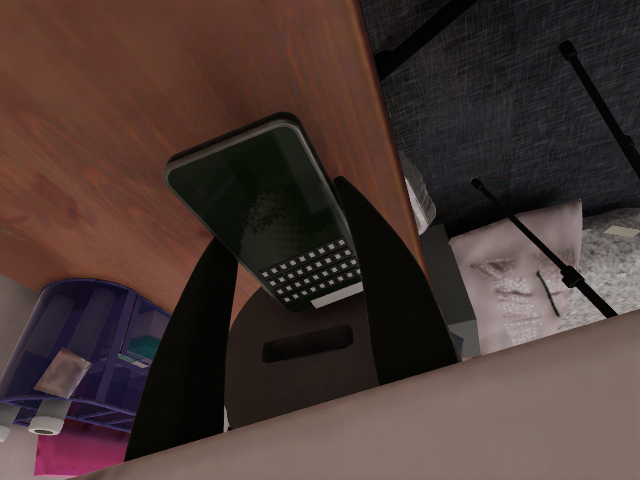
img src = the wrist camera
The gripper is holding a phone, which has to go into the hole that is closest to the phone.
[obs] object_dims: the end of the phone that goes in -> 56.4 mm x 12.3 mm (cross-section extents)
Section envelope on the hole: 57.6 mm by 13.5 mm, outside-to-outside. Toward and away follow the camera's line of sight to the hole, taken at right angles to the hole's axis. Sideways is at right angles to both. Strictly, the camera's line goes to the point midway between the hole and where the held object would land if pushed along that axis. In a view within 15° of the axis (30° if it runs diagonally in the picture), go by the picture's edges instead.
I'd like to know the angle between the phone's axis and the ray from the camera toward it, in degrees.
46°

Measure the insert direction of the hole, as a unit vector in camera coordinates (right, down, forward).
[0.38, 0.56, 0.74]

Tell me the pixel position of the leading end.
x=335, y=294

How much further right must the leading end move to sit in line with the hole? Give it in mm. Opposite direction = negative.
-31.0

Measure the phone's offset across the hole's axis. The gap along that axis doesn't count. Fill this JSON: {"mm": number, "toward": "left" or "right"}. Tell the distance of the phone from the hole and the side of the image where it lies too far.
{"mm": 31.0, "toward": "right"}

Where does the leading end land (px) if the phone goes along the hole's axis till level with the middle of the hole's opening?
x=345, y=308

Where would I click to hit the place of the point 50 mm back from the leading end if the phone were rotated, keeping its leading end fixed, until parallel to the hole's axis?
x=296, y=244

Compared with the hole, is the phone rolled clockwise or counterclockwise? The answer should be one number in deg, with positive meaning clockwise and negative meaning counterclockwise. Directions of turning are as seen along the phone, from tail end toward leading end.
-6

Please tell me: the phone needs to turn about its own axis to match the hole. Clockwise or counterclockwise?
clockwise

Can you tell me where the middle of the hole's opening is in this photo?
x=306, y=344

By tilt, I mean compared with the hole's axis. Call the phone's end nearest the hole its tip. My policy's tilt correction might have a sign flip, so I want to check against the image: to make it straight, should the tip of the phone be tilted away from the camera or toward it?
The tip should be tilted away from the camera.

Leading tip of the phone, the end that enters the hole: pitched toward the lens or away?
Toward the lens

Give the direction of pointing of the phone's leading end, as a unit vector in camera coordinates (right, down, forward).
[0.46, 0.67, 0.58]

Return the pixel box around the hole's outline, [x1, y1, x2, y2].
[262, 324, 353, 362]
